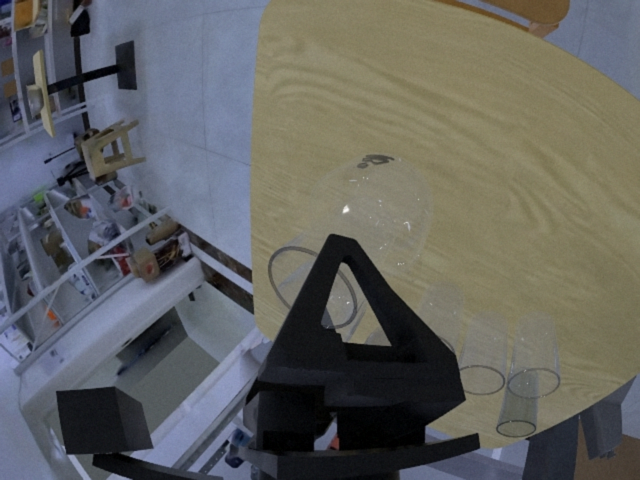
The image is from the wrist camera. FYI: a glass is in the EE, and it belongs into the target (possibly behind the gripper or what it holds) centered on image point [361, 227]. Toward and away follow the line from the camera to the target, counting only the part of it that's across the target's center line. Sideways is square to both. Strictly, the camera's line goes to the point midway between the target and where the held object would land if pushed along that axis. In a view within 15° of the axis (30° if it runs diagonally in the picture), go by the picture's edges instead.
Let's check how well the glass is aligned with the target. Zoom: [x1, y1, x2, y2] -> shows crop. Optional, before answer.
[240, 140, 490, 390]
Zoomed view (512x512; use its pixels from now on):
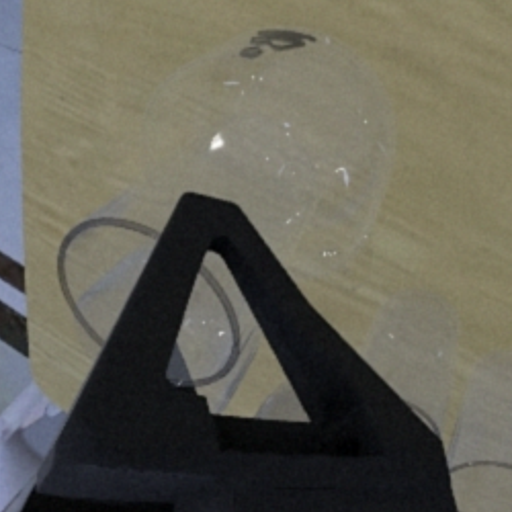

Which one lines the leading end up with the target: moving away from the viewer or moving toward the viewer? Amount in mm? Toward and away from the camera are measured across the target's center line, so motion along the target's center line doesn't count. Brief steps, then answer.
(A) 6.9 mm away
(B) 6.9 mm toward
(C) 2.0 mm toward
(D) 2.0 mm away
Leading end at [257, 172], target at [249, 179]
Gap along the axis ≈ 2.5 mm
Pushed straight in, it lands at [260, 168]
Its miss has a component of 15.3 px toward the viewer
Scale that way ≈ 2.21 px/mm
Offset = 15.3 / 2.21 = 6.9 mm
=> A

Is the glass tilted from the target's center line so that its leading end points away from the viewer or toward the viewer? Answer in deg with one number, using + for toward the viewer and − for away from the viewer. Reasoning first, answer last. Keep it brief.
Leading end at [257, 172]
10 mm back along its center line: [246, 185]
If it were straight, that would be at [246, 185]
The difference has a component of 0.4 px toward the viewer
At about 2.3 px/mm, that's 0.4 / 2.3 = 0.2 mm
Its back end leans asin(0.2 / 10) = 1° that way, so its leading end points away from the viewer
=> -1
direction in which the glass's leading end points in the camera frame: [0.50, -0.50, 0.71]
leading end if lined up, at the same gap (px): [246, 182]
